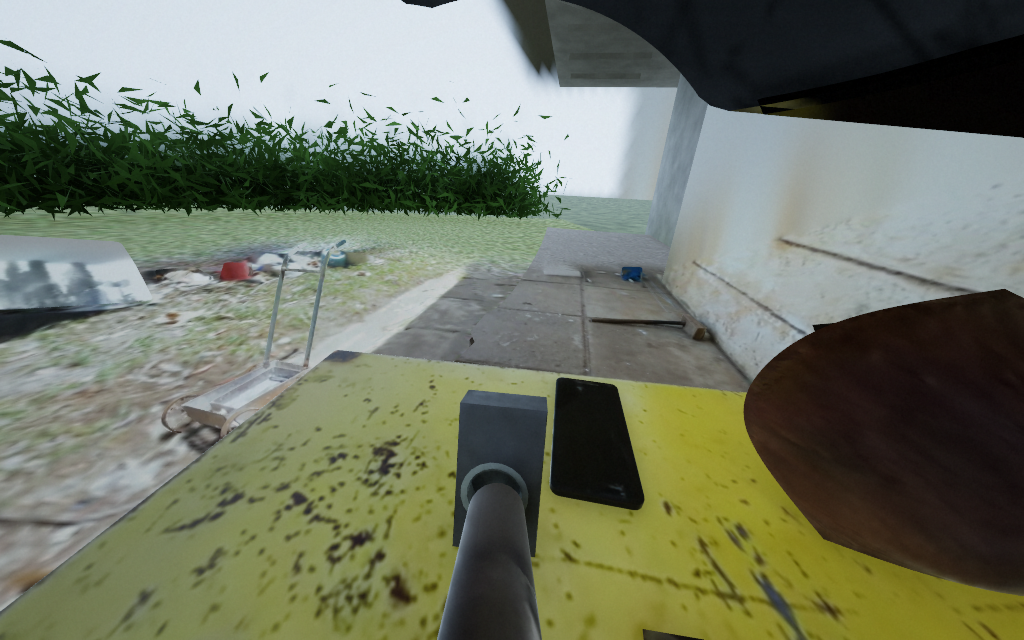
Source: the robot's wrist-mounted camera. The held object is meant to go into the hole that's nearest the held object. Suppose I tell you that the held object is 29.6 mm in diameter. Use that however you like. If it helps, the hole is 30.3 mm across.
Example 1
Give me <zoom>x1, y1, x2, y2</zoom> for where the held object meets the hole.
<zoom>310, 330, 620, 640</zoom>
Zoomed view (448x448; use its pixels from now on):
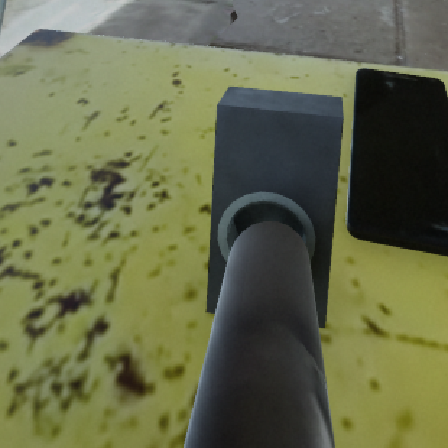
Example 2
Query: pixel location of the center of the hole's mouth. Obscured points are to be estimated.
[266, 238]
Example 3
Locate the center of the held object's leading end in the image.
[268, 264]
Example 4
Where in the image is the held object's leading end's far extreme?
[261, 307]
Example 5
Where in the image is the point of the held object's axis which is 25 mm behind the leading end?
[267, 304]
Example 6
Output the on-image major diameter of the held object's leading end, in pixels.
88 px
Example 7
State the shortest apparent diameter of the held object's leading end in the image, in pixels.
81 px
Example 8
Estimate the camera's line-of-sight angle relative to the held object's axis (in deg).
25°
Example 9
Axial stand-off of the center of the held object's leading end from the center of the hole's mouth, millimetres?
6 mm
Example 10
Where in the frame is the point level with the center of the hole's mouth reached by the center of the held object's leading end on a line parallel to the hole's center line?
[271, 251]
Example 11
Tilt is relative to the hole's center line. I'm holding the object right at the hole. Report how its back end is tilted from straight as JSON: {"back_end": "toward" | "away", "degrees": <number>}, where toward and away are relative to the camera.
{"back_end": "toward", "degrees": 14}
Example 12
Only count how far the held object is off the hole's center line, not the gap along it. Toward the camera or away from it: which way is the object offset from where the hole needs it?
Away
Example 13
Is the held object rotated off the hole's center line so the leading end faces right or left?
left
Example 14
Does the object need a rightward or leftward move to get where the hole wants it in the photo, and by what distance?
Leftward, 3 mm
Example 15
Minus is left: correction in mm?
-3 mm
